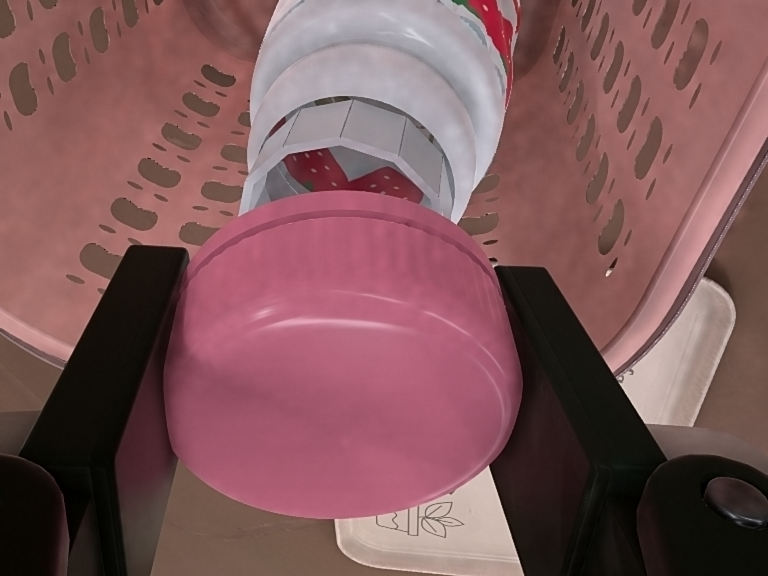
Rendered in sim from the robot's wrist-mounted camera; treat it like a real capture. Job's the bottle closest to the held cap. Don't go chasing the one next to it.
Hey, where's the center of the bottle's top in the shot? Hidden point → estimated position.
(341, 235)
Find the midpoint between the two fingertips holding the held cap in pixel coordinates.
(338, 321)
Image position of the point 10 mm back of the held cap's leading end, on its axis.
(343, 386)
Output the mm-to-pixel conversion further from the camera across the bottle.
5.0
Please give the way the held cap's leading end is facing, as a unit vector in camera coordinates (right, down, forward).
[-0.06, -0.67, 0.74]
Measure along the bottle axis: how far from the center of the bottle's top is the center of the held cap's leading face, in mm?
27 mm
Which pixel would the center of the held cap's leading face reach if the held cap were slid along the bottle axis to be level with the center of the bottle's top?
(369, 206)
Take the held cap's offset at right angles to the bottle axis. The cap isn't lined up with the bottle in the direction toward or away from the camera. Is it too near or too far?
Too near
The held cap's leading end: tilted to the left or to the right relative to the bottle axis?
left
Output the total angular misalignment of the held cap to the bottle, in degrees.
10
